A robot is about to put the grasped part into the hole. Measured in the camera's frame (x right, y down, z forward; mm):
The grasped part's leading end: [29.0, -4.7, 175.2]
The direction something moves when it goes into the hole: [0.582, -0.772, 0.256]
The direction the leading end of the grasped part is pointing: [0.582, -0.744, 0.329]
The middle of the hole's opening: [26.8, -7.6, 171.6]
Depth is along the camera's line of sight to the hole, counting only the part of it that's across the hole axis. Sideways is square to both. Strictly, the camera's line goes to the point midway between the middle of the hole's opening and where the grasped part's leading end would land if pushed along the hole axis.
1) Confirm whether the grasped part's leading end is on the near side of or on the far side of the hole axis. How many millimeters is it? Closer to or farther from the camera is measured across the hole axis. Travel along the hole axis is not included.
Far side, 4.2 mm
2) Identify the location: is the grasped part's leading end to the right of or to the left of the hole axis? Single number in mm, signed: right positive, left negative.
3.0
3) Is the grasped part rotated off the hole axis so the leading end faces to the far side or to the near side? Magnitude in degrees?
Far side, 4.4 degrees
